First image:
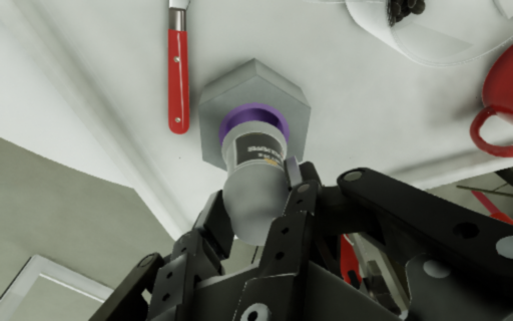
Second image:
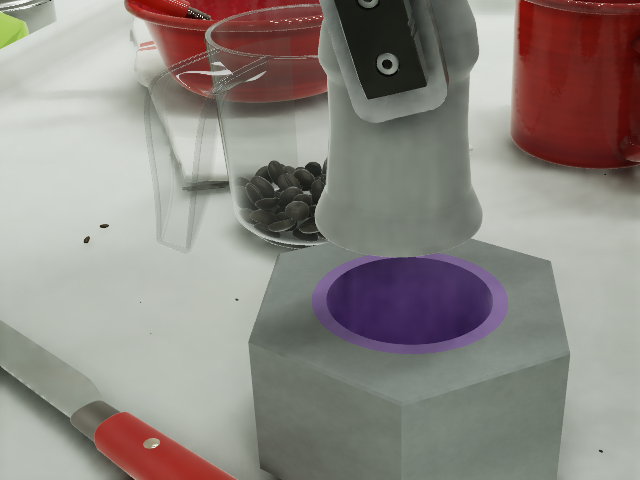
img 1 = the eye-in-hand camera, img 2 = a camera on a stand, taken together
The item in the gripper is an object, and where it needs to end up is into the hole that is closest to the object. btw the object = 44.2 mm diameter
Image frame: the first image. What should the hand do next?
Shift the object 0.7 mm to the right and 3.0 mm further from the camera. Then push it straight in.
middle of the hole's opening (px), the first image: [254, 136]
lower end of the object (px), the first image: [254, 149]
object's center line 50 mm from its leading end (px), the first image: [258, 199]
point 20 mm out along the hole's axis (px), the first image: [255, 150]
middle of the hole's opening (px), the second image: [408, 297]
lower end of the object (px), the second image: [398, 219]
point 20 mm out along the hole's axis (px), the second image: [409, 233]
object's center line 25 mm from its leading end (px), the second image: [398, 130]
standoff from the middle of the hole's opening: 23.9 mm
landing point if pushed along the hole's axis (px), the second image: [398, 295]
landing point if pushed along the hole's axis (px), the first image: [253, 132]
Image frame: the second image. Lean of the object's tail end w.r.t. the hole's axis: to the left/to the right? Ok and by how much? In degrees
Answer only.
0°
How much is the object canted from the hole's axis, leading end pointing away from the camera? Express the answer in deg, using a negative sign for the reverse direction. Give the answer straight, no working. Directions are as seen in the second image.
0
